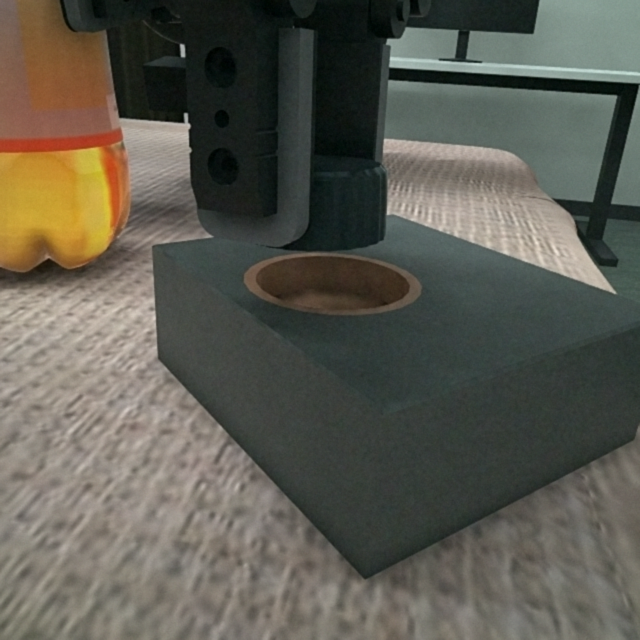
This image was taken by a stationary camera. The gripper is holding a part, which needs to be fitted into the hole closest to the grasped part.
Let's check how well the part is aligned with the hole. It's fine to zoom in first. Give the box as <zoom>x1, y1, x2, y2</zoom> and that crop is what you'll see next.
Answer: <zoom>140, 50, 500, 410</zoom>
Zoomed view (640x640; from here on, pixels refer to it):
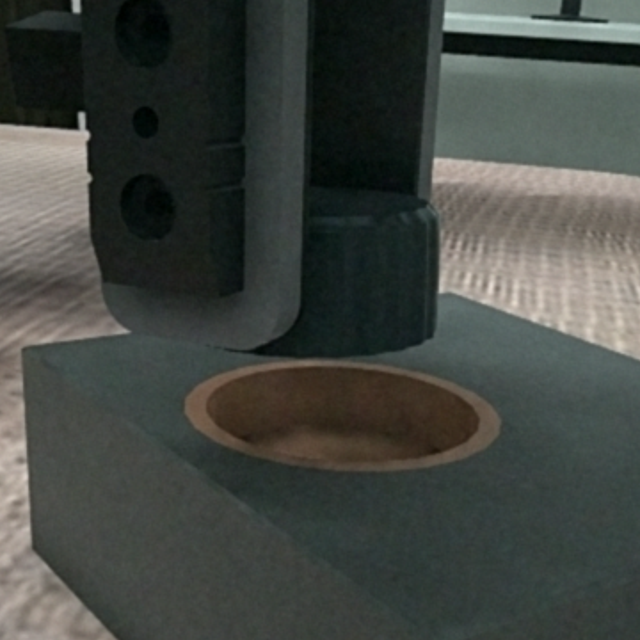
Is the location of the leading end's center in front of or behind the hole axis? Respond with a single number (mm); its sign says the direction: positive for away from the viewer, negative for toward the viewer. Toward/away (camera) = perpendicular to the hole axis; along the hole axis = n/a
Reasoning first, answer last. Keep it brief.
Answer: Leading end at (308, 326), hole at (342, 408)
Gap along the axis ≈ 12.0 mm
Pushed straight in, it lands at (304, 416)
Its miss has a component of 10.1 px toward the viewer
Scale that way ≈ 2.67 px/mm
Offset = 10.1 / 2.67 = 3.8 mm
Answer: -3.8
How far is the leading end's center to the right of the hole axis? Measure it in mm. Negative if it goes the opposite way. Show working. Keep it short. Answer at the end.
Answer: Leading end at (308, 326), hole at (342, 408)
Gap along the axis ≈ 12.0 mm
Pushed straight in, it lands at (304, 416)
Its miss has a component of 38.2 px to the left
Scale that way ≈ 7.72 px/mm
Offset = 38.2 / 7.72 = 4.9 mm
Answer: -4.9
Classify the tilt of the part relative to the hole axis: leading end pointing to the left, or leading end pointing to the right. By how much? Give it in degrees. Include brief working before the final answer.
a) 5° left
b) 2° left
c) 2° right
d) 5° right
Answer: Leading end at (308, 326)
10 mm back along its center line: (309, 244)
If it were straight, that would be at (313, 245)
The difference has a component of 3.3 px to the left
At about 8.31 px/mm, that's 3.3 / 8.31 = 0.4 mm
Its tail end leans asin(0.4 / 10) = 2° that way, so its leading end points to the right
Answer: c
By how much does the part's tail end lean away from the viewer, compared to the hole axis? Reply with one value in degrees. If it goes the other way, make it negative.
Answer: +3
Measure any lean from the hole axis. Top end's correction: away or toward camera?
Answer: toward
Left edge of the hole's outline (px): (206, 400)
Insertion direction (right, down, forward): [-0.05, 0.91, 0.40]
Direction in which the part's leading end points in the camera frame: [-0.02, 0.93, 0.36]
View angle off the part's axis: 77°
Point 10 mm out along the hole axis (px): (347, 335)
